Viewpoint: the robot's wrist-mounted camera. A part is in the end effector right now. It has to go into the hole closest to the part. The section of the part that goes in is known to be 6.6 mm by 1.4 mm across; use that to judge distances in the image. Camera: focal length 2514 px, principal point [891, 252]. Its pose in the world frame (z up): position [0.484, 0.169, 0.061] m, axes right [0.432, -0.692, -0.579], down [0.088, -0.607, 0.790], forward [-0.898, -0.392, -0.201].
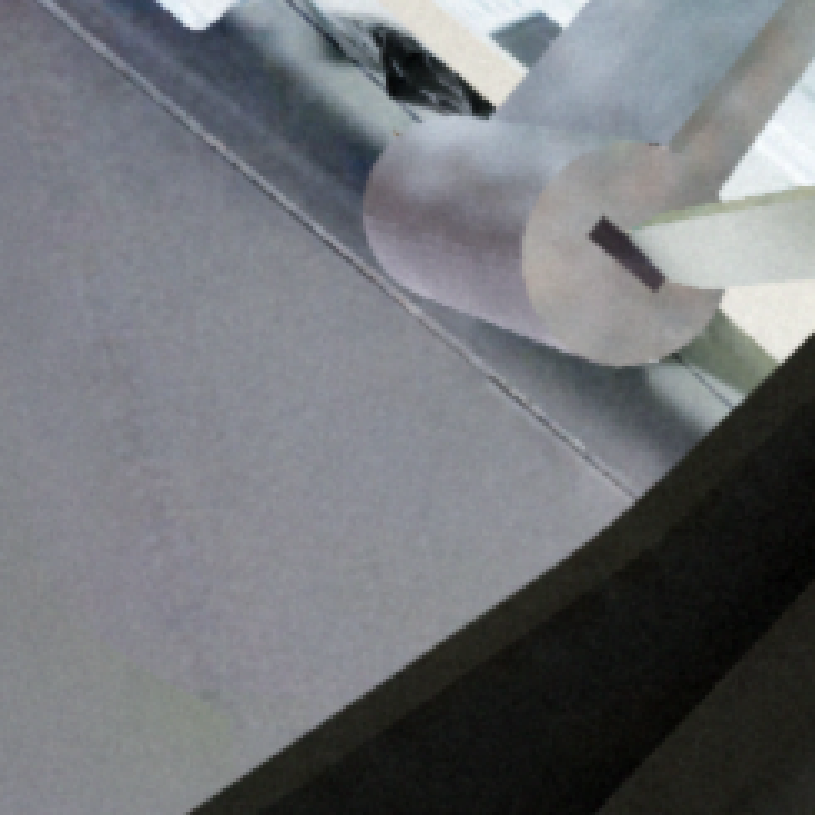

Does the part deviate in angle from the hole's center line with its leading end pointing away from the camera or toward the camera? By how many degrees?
away, 4 degrees
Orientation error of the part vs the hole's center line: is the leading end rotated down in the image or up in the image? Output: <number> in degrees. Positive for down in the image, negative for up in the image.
7
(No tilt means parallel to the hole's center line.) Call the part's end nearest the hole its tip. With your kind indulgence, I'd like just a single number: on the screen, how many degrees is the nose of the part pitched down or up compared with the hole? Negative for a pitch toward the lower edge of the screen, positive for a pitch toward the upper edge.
-7°
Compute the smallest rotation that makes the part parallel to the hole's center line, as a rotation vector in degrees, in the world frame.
[0, -5, -6]
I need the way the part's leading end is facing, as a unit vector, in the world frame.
[-0.99, -0.11, 0.09]
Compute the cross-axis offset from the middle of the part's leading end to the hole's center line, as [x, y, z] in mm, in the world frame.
[0.0, 0.3, 0.4]
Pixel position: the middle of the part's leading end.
[649, 256]
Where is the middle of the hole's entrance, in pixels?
[629, 254]
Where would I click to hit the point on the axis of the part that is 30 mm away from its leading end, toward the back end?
[793, 236]
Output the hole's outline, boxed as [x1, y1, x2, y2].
[586, 215, 671, 293]
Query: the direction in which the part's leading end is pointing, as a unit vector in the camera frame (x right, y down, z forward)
[-0.40, 0.05, 0.91]
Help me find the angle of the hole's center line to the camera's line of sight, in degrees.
20 degrees
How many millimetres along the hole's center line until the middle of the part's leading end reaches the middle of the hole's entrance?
3.2 mm
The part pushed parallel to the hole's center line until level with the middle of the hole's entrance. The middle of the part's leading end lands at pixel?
[635, 252]
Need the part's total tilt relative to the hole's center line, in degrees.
8 degrees
